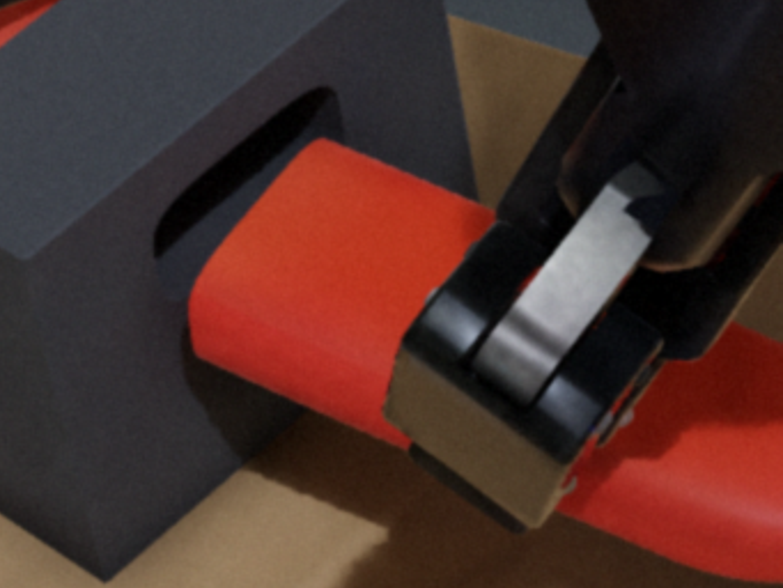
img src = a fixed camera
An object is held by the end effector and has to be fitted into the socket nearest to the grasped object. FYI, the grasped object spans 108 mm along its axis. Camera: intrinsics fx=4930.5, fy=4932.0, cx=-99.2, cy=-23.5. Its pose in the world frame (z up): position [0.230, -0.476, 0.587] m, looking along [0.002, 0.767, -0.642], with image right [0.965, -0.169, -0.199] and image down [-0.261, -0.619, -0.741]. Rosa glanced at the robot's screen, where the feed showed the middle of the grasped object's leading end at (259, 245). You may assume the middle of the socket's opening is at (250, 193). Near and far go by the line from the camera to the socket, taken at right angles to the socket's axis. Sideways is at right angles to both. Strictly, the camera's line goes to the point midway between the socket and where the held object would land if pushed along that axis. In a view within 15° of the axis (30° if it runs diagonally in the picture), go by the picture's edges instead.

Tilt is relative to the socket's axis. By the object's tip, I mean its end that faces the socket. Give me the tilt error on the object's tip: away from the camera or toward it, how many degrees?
Toward the camera, 9°

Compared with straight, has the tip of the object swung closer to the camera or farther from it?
closer

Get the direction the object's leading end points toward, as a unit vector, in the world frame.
[-0.68, 0.73, 0.08]

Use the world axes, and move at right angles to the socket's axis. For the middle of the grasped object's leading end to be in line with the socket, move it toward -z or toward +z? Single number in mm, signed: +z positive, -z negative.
6

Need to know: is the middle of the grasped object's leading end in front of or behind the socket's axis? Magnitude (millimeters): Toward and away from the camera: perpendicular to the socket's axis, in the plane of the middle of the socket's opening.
3 mm behind

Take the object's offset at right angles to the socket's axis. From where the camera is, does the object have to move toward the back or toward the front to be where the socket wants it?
front

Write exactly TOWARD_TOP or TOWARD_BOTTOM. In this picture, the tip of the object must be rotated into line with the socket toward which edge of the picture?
TOWARD_TOP

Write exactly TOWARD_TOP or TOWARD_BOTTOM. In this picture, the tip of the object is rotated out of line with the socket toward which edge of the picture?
TOWARD_BOTTOM

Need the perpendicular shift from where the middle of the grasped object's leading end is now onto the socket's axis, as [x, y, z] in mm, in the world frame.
[3.4, 2.2, 5.7]

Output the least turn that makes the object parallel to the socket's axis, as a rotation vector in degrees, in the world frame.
[-4, -2, -10]

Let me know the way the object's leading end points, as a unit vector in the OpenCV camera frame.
[-0.79, -0.33, 0.51]

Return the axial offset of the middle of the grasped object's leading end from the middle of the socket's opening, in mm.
5

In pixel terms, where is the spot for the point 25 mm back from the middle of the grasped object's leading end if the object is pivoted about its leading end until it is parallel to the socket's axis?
(374, 313)

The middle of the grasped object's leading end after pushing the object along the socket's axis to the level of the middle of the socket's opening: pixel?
(238, 233)
